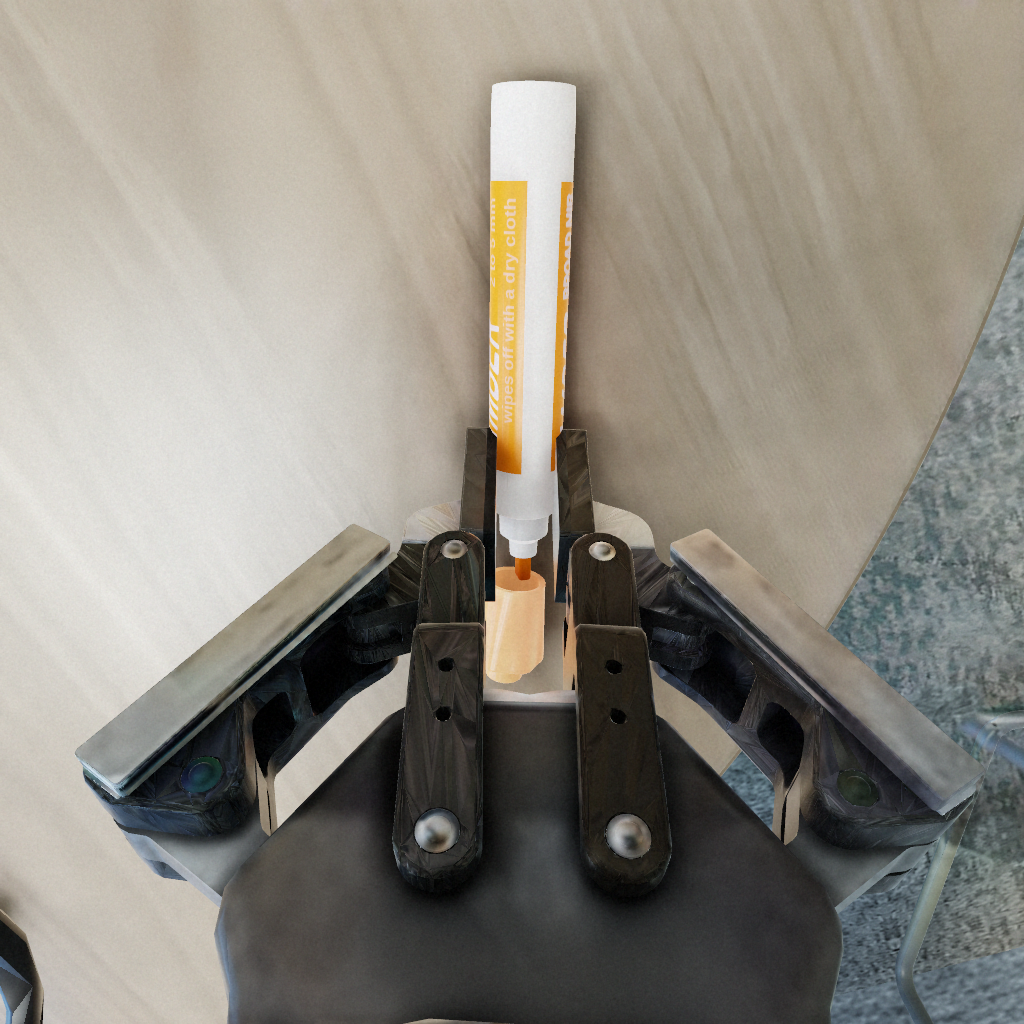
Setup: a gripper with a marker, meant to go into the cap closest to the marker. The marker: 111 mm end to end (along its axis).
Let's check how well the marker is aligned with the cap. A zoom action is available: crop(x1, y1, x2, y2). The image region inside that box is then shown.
crop(430, 480, 600, 650)
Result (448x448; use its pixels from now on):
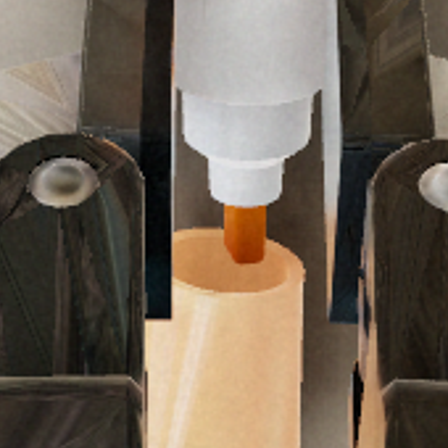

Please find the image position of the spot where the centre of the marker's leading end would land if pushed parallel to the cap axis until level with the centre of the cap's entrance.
(243, 261)

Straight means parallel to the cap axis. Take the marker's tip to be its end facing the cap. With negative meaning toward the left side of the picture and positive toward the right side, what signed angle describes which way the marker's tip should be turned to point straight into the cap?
-5.2°

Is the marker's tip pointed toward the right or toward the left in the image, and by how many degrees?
Toward the right, 5.2°

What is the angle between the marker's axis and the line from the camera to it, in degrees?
62.5

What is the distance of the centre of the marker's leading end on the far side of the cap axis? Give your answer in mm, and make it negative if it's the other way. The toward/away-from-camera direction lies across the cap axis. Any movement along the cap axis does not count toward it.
0.6

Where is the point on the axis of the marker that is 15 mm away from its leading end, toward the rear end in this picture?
(247, 115)

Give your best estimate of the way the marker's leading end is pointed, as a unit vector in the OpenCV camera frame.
[-0.01, 0.92, 0.39]

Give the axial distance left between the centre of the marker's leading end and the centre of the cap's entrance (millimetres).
0.6

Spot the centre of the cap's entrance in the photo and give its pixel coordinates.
(224, 261)

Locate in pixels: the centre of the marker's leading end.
(244, 255)

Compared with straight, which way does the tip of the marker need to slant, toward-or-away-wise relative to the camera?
Toward the camera

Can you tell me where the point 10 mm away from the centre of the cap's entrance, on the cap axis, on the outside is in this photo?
(236, 167)

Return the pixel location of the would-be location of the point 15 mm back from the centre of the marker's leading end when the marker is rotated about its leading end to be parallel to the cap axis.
(261, 113)
